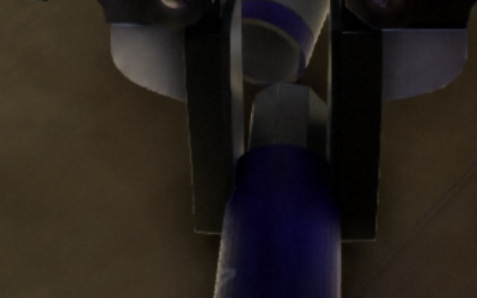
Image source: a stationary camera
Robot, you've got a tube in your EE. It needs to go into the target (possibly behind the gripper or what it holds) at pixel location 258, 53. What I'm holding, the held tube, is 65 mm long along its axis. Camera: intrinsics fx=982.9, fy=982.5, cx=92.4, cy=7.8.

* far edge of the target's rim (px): x=249, y=77
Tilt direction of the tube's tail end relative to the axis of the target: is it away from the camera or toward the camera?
toward
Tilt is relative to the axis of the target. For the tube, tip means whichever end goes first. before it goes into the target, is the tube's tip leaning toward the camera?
no
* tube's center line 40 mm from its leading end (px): x=276, y=292
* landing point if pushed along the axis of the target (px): x=304, y=71
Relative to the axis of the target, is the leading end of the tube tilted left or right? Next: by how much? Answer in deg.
left, 11 degrees
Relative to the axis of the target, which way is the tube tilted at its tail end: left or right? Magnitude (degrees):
right, 11 degrees
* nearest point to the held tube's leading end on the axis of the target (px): x=241, y=92
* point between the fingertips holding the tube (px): x=285, y=201
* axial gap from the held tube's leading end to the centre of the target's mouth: 10.1 mm
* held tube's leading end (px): x=288, y=110
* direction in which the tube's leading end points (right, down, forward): [0.20, -0.58, 0.79]
